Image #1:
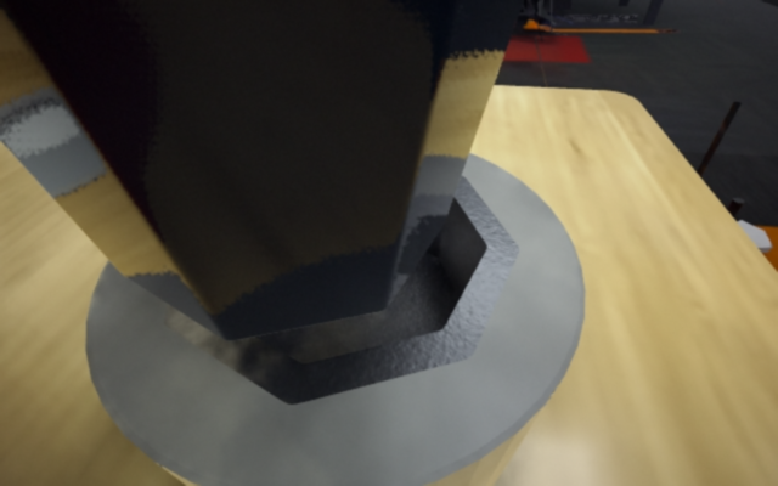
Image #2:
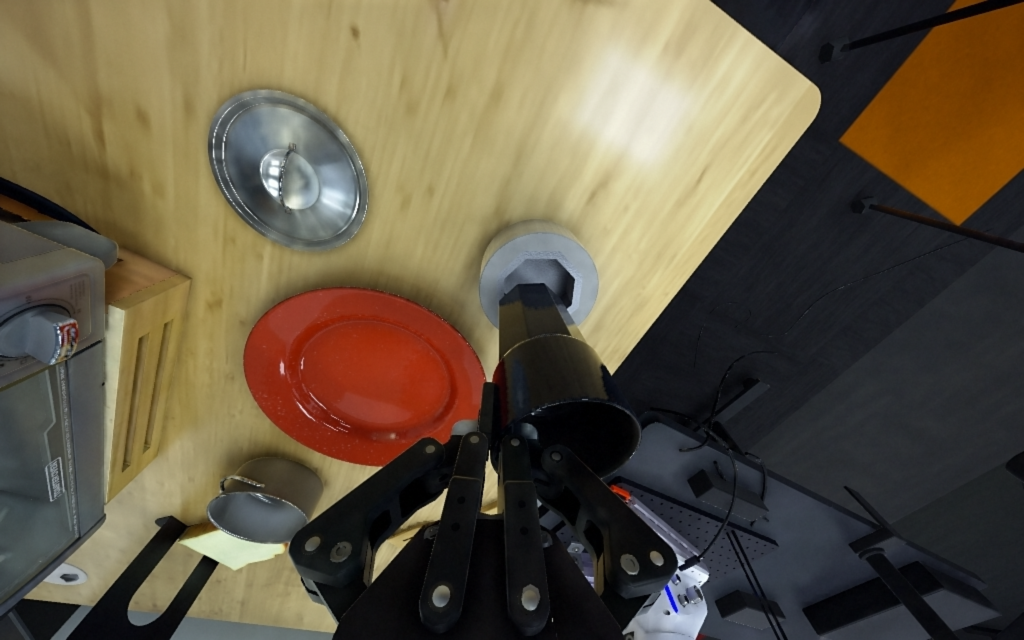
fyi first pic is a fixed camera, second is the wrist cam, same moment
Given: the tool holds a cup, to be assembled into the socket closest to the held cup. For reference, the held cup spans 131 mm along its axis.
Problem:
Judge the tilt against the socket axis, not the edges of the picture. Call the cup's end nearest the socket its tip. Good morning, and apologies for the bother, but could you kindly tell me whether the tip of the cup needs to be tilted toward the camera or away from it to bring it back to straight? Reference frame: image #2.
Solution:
Away
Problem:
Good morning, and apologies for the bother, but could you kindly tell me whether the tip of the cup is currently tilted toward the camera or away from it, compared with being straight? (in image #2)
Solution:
Toward
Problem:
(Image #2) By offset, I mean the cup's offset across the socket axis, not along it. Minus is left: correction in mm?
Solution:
11 mm
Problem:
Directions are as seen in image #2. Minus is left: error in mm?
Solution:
-11 mm
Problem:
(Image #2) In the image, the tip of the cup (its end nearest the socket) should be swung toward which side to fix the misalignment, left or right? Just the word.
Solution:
right
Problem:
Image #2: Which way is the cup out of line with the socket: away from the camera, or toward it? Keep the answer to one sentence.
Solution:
It is out of line away from the camera.
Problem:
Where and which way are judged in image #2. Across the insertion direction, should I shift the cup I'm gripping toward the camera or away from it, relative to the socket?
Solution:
I should shift it toward the camera.
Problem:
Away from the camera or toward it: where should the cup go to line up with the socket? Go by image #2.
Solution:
Toward it
